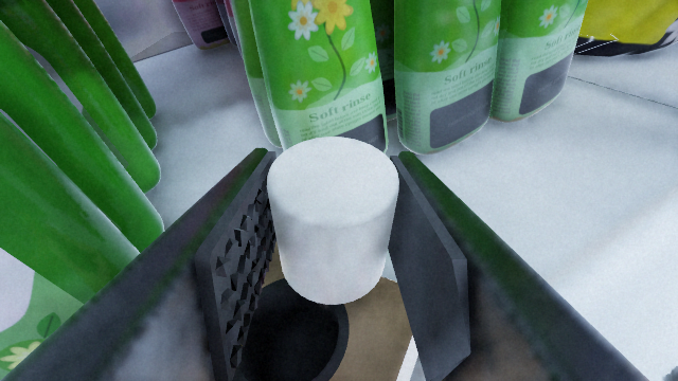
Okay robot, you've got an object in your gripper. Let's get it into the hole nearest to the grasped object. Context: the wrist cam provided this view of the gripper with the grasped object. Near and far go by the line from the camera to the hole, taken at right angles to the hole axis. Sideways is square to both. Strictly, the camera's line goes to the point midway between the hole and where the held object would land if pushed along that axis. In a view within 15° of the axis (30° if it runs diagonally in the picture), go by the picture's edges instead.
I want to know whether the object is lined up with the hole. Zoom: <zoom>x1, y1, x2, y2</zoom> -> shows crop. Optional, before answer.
<zoom>170, 41, 510, 381</zoom>
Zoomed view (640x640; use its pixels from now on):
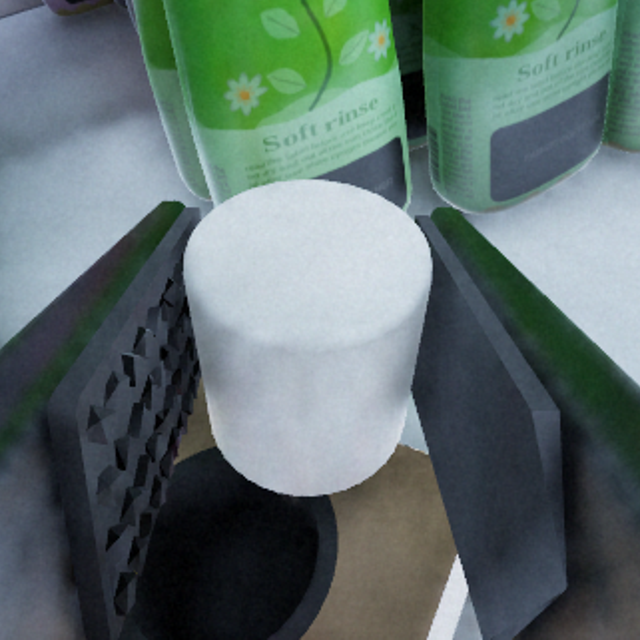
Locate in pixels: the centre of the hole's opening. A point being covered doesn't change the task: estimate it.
(221, 547)
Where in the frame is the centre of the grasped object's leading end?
(307, 407)
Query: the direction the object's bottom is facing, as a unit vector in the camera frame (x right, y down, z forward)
[-0.01, 0.72, 0.70]
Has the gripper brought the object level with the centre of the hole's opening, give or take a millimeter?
no
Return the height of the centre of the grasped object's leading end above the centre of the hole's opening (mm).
15.9
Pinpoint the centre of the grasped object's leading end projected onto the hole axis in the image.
(190, 502)
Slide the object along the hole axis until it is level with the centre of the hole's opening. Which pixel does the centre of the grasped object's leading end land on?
(324, 458)
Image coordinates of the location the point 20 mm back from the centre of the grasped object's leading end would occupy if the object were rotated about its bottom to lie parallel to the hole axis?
(281, 322)
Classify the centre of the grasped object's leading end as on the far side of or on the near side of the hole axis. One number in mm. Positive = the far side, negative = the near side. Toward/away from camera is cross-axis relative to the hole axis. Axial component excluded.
5.3
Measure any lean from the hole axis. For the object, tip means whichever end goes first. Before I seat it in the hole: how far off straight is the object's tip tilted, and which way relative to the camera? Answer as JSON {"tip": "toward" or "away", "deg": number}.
{"tip": "away", "deg": 6}
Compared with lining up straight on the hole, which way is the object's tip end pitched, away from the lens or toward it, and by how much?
Away from the lens, 6°
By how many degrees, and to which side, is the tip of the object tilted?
9° to the left
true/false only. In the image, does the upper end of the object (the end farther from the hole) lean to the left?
false
